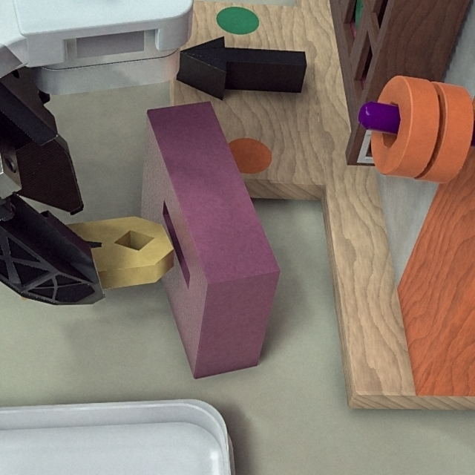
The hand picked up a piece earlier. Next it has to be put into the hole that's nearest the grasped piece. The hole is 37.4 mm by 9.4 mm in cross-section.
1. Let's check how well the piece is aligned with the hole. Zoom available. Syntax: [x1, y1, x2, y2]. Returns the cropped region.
[60, 140, 230, 310]
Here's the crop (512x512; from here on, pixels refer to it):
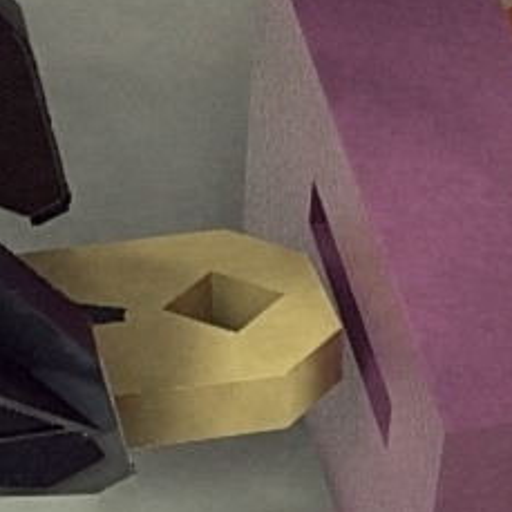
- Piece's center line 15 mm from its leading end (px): [208, 331]
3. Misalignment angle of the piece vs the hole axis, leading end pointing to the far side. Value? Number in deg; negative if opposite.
-1
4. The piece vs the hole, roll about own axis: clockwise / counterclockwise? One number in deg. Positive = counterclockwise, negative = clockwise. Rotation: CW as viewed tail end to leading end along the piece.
21
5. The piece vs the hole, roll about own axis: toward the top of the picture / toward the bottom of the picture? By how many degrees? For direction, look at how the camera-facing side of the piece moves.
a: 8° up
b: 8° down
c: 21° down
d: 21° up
d
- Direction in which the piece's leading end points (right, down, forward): [0.96, -0.12, 0.26]
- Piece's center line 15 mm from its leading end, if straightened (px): [209, 336]
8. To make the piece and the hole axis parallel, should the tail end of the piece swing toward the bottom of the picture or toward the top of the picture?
Down
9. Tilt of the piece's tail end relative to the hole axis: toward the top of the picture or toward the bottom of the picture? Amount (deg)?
Up, 3°
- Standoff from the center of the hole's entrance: 0.29 cm
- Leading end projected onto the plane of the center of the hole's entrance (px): [348, 312]
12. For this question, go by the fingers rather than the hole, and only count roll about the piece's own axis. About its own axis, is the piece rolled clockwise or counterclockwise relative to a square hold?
Counterclockwise
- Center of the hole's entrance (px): [348, 311]
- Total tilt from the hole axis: 3°
